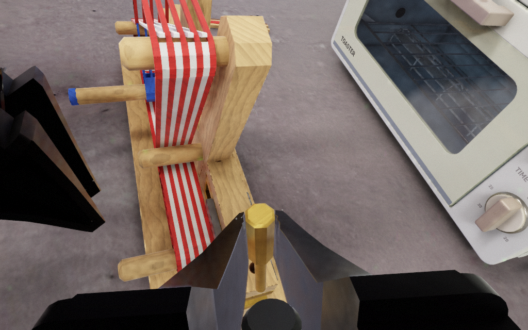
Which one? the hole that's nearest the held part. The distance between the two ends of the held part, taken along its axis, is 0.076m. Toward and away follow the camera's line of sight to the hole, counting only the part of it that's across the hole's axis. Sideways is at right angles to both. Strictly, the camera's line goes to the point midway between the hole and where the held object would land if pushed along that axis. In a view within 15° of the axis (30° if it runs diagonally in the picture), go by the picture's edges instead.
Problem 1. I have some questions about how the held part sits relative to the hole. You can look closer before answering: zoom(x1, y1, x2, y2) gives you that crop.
zoom(240, 220, 350, 330)
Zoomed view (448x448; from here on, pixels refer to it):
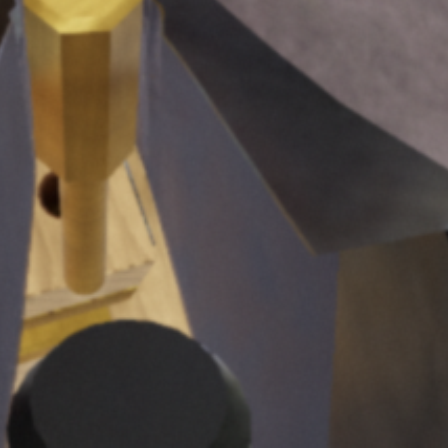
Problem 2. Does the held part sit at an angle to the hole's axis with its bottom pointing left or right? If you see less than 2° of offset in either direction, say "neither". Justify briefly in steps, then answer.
Bottom at (84, 277)
50 mm back along its center line: (83, 104)
If it were straight, that would be at (169, 130)
The difference has a component of 89.1 px left
At about 9.1 px/mm, that's 89.1 / 9.1 = 9.8 mm
Its back end leans asin(9.8 / 50) = 11° that way, so its bottom points right
Final answer: right
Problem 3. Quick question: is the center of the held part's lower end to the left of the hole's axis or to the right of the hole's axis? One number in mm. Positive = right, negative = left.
8.2
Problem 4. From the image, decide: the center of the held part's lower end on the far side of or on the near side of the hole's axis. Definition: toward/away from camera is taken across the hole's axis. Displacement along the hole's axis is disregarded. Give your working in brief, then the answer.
Bottom at (84, 277), hole at (63, 194)
Gap along the axis ≈ 8.4 mm
Pushed straight in, it lands at (73, 296)
Its miss has a component of 83.0 px to the near side
Scale that way ≈ 6.62 px/mm
Offset = 83.0 / 6.62 = 12.5 mm
Final answer: near side
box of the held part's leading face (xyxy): [63, 256, 105, 299]
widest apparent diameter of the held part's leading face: 43 px
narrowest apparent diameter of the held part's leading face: 43 px
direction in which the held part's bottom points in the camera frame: [0.00, 0.67, 0.75]
